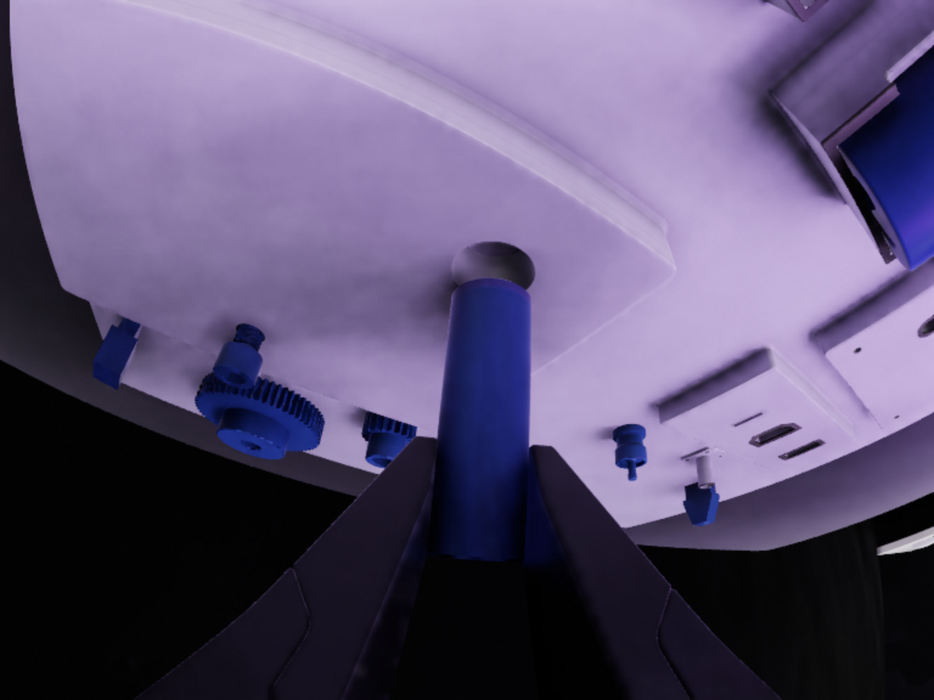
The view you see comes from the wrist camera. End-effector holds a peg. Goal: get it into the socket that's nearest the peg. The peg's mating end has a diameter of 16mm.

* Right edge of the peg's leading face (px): (531, 302)
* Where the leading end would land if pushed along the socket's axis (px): (492, 280)

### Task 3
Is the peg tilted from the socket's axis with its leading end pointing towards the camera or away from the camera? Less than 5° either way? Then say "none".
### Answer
Towards

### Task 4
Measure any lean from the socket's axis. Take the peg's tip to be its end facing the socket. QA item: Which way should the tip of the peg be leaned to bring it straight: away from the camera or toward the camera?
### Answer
The tip should be leaned 8° away from the camera.
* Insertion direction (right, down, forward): [0.09, -0.82, 0.56]

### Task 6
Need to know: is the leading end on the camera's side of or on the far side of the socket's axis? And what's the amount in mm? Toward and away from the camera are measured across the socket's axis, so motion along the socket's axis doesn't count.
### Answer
Far side, 2 mm

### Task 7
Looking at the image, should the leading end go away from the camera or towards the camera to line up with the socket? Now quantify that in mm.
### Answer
Towards, 2 mm
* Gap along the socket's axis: 5 mm
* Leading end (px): (491, 299)
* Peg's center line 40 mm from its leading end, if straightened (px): (476, 497)
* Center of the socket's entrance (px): (493, 272)
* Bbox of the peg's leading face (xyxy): [452, 276, 531, 319]

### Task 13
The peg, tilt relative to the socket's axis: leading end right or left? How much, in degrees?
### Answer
Left, 1°

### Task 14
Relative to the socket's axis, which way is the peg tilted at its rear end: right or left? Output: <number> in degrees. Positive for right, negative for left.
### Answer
1
